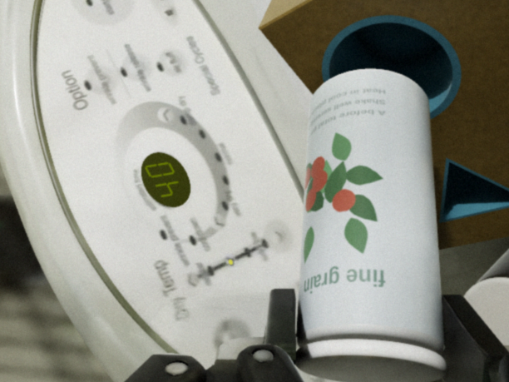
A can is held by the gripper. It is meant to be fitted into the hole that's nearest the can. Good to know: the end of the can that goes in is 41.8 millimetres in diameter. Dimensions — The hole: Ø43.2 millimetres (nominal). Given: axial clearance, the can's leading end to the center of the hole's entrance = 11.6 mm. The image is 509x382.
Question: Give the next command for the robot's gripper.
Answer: Swing the can's rear end 10° left and 11° towards the camera, pivoting on its leading end. Move the can 4.8 mm right and 4.7 mm towards the camera. Then slide it straight in.
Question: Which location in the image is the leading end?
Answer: [368, 105]
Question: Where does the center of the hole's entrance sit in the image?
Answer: [389, 76]
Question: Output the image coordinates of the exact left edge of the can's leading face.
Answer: [310, 101]
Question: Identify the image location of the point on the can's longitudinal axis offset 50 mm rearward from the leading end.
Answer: [366, 235]
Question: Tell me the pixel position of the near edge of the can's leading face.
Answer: [378, 66]
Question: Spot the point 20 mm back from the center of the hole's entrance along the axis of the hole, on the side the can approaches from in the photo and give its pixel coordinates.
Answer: [380, 114]
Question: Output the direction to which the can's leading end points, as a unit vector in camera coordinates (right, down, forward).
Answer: [0.09, -0.89, 0.45]
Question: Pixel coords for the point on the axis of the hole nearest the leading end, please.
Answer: [384, 97]
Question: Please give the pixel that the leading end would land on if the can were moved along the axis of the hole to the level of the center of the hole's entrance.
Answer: [373, 84]
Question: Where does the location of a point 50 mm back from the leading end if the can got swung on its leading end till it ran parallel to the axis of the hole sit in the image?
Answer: [340, 215]
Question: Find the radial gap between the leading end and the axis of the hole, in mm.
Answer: 6.7 mm
